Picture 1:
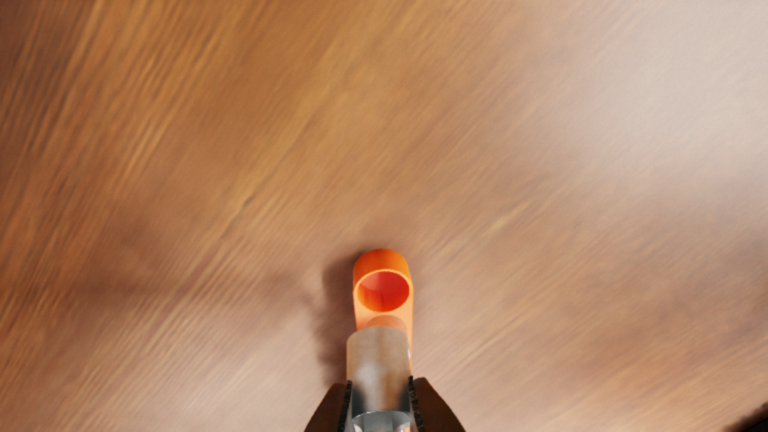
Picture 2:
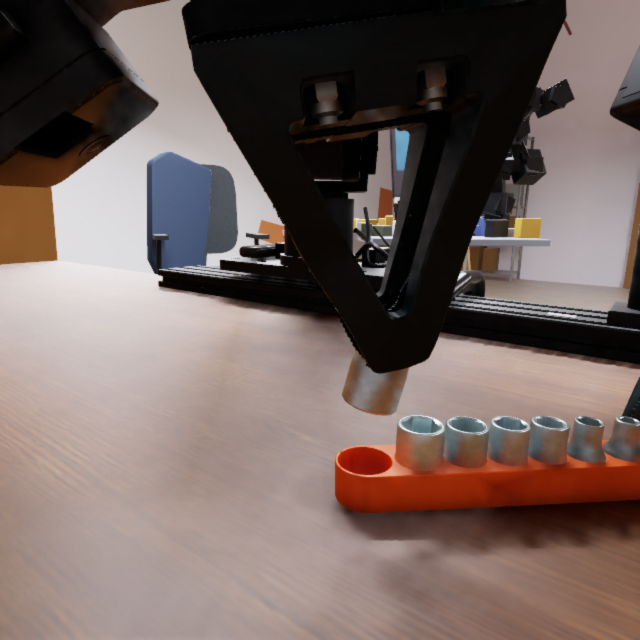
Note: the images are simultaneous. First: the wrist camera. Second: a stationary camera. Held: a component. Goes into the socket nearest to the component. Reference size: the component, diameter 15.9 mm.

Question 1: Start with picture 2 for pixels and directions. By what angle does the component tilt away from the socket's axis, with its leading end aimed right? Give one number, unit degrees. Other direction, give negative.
-14
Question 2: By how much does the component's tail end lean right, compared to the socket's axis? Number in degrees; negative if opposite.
14
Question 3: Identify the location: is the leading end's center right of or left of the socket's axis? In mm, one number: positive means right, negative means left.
0
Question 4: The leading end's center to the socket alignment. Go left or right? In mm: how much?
0 mm
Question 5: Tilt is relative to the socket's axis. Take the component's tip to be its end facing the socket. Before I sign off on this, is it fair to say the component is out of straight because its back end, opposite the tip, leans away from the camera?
Yes
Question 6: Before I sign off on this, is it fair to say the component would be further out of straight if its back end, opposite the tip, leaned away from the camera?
Yes
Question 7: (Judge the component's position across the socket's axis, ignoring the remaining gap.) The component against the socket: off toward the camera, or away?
toward the camera
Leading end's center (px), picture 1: (376, 340)
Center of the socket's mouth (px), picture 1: (383, 292)
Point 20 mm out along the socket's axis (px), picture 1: (388, 342)
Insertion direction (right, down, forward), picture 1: [-0.08, -0.49, 0.87]
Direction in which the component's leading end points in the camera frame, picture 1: [-0.08, -0.68, 0.73]
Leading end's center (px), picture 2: (368, 403)
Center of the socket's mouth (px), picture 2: (364, 460)
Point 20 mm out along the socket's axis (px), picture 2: (367, 396)
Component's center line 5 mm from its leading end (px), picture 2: (373, 387)
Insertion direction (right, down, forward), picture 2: [-0.01, 0.98, 0.22]
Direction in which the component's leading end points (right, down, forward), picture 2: [-0.25, 0.95, 0.20]
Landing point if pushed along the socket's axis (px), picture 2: (366, 465)
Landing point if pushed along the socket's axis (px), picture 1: (373, 292)
